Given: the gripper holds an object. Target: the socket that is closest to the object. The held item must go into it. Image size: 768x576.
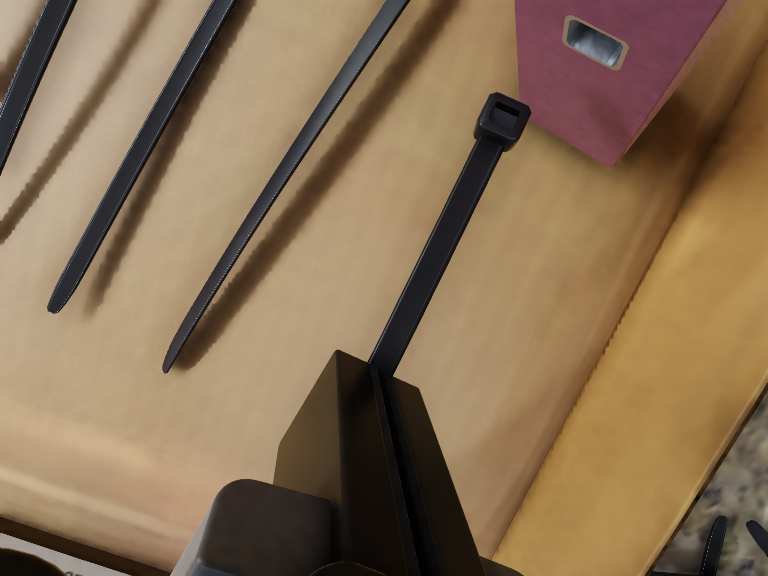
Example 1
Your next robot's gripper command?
Swing the object's back end 8° left and 6° away from the camera, pivoting on its leading end. Turn it 13° counterclockwise, as seen from its back end. Move the object 4.8 mm right and 3.6 mm towards the camera. Then guide it straight in.
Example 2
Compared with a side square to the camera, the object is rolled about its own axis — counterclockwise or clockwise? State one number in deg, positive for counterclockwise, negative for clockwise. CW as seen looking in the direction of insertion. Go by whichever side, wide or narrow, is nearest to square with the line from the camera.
0
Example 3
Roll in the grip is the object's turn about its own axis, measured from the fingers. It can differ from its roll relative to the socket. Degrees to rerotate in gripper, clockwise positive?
+20°
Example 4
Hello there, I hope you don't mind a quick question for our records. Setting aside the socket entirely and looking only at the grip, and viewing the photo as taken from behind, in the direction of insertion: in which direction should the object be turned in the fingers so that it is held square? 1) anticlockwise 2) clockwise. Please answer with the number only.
2
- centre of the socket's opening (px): [593, 43]
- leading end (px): [510, 103]
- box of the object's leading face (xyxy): [488, 85, 535, 119]
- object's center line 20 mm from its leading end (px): [450, 213]
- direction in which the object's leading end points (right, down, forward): [0.47, -0.88, -0.07]
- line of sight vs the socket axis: 64°
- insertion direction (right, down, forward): [0.57, -0.80, -0.19]
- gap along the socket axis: 12.0 mm
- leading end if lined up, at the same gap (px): [540, 114]
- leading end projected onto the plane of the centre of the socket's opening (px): [559, 35]
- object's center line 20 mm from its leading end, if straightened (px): [436, 206]
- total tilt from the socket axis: 10°
